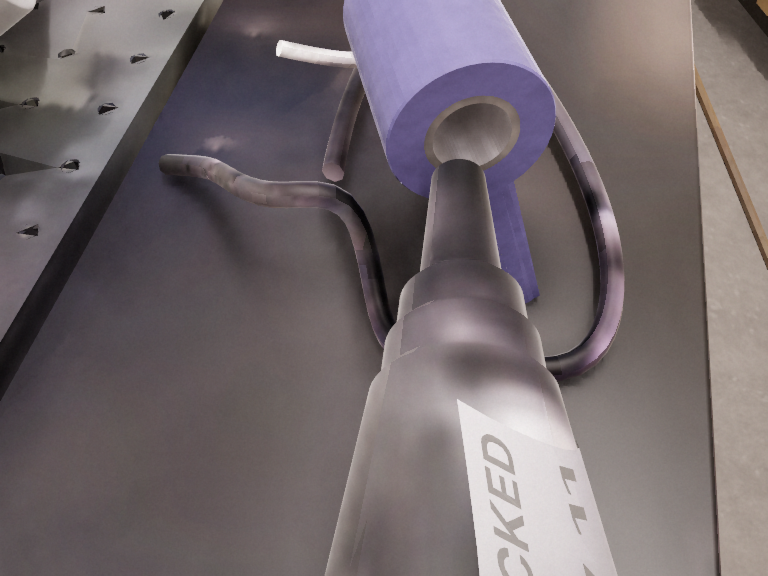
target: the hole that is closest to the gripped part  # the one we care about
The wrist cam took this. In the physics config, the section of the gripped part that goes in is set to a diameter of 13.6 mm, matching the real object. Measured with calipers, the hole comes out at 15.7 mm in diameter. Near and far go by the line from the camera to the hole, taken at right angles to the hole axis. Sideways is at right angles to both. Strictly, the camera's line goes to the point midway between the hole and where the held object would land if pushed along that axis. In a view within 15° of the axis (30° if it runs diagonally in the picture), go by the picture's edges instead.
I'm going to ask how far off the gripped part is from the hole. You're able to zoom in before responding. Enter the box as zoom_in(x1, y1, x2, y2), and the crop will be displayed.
zoom_in(310, 30, 650, 370)
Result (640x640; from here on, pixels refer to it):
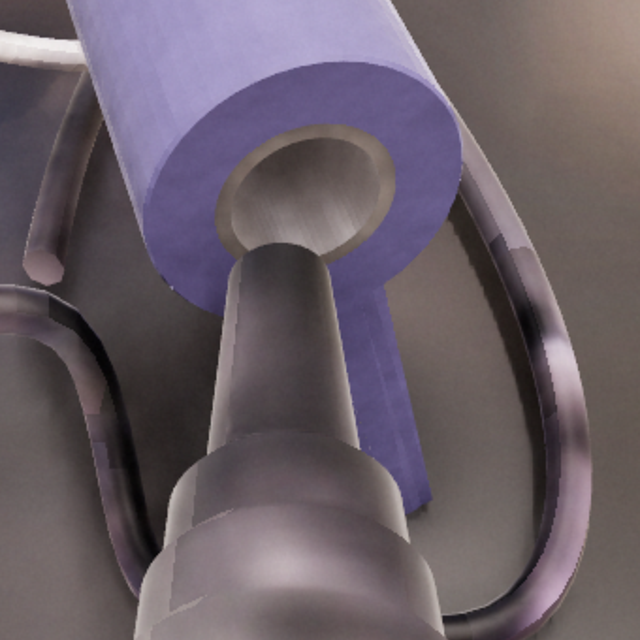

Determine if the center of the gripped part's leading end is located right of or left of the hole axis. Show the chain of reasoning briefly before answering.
Leading end at [279, 281], hole at [305, 201]
Gap along the axis ≈ 8.7 mm
Pushed straight in, it lands at [256, 224]
Its miss has a component of 54.3 px left
Scale that way ≈ 9.93 px/mm
Offset = 54.3 / 9.93 = 5.5 mm
Answer: Left

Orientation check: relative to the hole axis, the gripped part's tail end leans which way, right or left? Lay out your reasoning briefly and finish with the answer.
Leading end at [279, 281]
30 mm back along its center line: [284, 518]
If it were straight, that would be at [372, 513]
The difference has a component of 81.5 px left
At about 11.7 px/mm, that's 81.5 / 11.7 = 7.0 mm
Its tail end leans asin(7.0 / 30) = 13° that way, so its leading end points right
Answer: Left

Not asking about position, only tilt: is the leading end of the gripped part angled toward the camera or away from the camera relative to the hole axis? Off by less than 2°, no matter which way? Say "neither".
Away
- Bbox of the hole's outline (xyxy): [231, 137, 380, 261]
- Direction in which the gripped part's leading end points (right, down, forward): [0.04, -0.77, 0.64]
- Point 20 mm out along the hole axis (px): [365, 337]
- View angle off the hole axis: 43°
